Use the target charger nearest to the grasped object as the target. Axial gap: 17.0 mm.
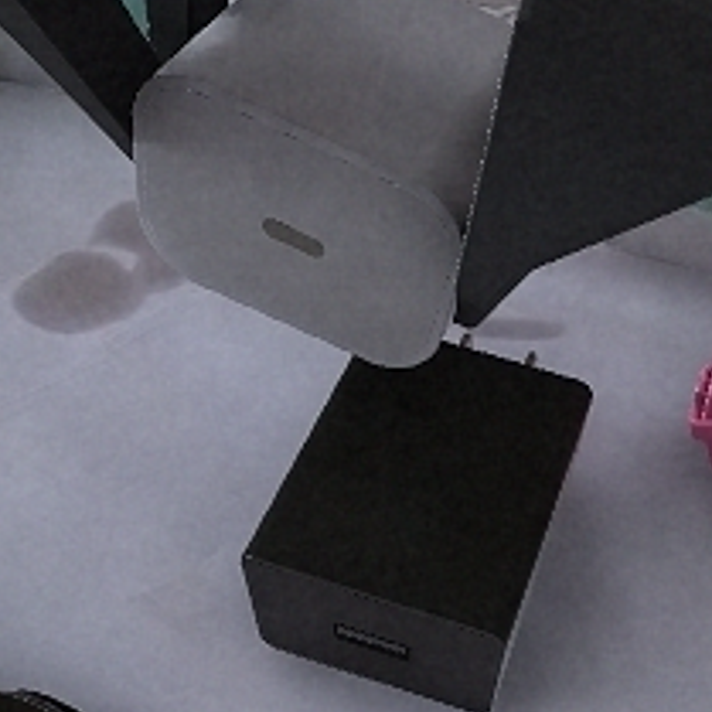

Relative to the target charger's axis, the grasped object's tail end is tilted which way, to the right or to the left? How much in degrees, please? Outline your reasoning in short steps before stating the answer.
Bottom at [341, 241]
20 mm back along its center line: [363, 113]
If it were straight, that would be at [333, 109]
The difference has a component of 29.6 px to the right
At about 7.63 px/mm, that's 29.6 / 7.63 = 3.9 mm
Its tail end leans asin(3.9 / 20) = 11° that way, so its bottom points to the left
So: Right, 11°
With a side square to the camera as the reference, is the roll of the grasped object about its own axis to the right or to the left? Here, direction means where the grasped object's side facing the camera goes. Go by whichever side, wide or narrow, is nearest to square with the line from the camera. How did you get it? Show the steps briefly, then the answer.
Across its bottom, its midline runs from [233, 191] to [447, 289]
Square to the camera, that would run from [222, 210] to [452, 270]
So it's rolled about 16° to the left
So: Left
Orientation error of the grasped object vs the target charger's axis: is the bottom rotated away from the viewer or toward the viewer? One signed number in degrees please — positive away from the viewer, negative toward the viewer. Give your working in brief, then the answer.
If it were straight, the grasped object would be seen about 53° from end-on
It's seen about 53° from end-on
Its tail end leans 53 - 53 = 0°
So: 0
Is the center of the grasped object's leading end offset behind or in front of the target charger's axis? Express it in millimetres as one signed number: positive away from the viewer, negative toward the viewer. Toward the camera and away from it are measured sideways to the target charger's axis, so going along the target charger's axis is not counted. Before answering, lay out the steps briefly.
Bottom at [341, 241], target charger at [429, 461]
Gap along the axis ≈ 17.0 mm
Pushed straight on, it lands at [346, 328]
Its miss has a component of 130.7 px away from the viewer
Scale that way ≈ 4.62 px/mm
Offset = 130.7 / 4.62 = 28.3 mm
So: 28.3
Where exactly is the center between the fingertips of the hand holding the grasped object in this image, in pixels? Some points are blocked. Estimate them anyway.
[334, 226]
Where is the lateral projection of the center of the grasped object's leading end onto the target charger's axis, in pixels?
[434, 380]
